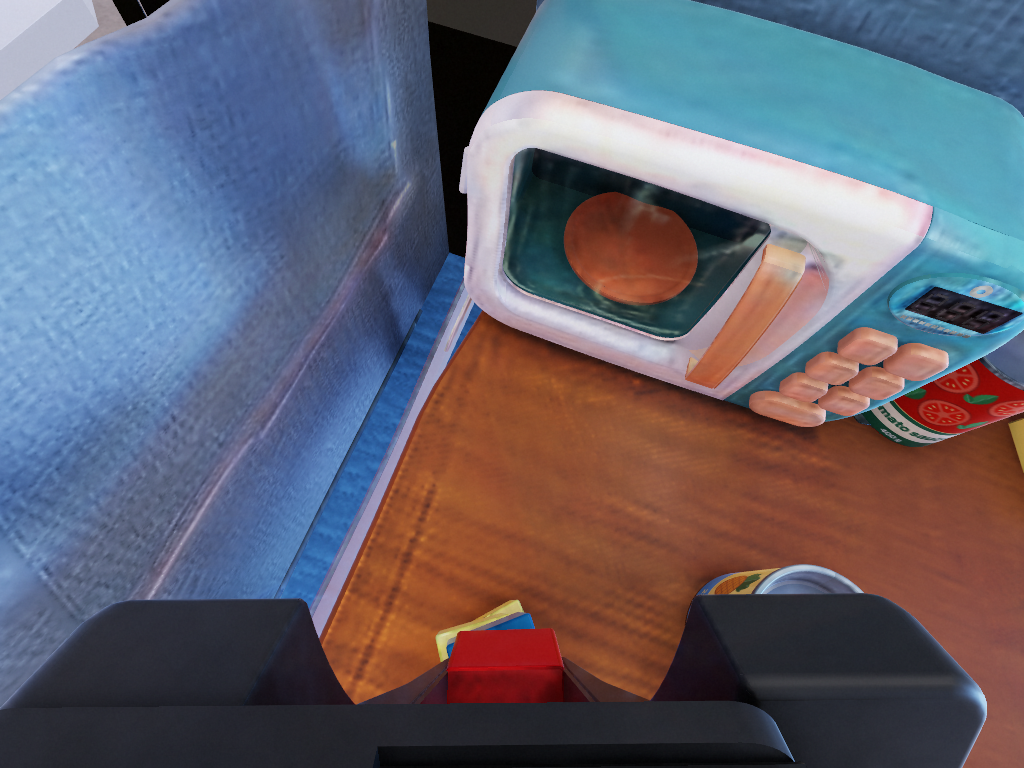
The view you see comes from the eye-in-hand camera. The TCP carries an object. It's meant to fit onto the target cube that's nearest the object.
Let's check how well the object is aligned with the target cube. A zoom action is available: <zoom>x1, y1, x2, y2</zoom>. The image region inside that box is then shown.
<zoom>420, 538, 650, 768</zoom>
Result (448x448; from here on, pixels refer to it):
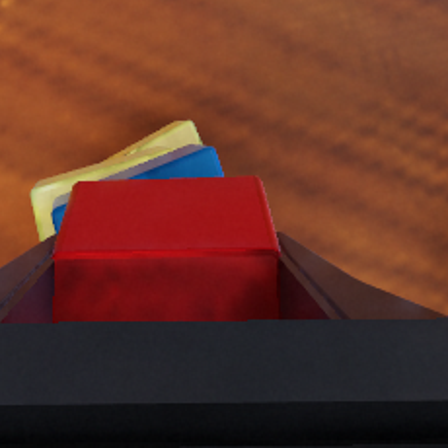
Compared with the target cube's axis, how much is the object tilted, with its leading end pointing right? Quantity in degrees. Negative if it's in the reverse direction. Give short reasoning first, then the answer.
Leading end at x=168, y=277
10 mm back along its center line: x=168, y=307
If it were straight, that would be at x=174, y=286
The difference has a component of 6.3 px left
At about 6.91 px/mm, that's 6.3 / 6.91 = 0.9 mm
Its tail end leans asin(0.9 / 10) = 5° that way, so its leading end points right
So: 5
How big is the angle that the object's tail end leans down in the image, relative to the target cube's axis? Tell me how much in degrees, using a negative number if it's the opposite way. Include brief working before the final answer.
Leading end at x=168, y=277
10 mm back along its center line: x=168, y=307
If it were straight, that would be at x=174, y=286
The difference has a component of 21.0 px down in the image
At about 8.01 px/mm, that's 21.0 / 8.01 = 2.6 mm
Its tail end leans asin(2.6 / 10) = 15° that way, so its leading end points up in the image
So: 15
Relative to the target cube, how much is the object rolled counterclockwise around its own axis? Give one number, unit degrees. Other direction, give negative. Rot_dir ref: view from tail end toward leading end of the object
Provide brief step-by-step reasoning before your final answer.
Across its leading end, its midline runs from x=70, y=279 to x=265, y=275
Matched to the target cube, that would run from x=75, y=312 to x=259, y=243
So it's rolled about 18° clockwise
So: -18
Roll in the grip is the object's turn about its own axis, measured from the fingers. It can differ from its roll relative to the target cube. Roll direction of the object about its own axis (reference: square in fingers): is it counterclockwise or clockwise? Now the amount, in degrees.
0 deg
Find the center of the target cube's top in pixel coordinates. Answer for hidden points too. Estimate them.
x=161, y=270
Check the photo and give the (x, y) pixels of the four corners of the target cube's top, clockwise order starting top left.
x=47, y=210, x=213, y=142, x=278, y=332, x=105, y=412
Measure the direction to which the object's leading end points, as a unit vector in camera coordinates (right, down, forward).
[-0.01, 0.14, 0.99]
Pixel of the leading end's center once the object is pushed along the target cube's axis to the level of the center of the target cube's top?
x=164, y=271
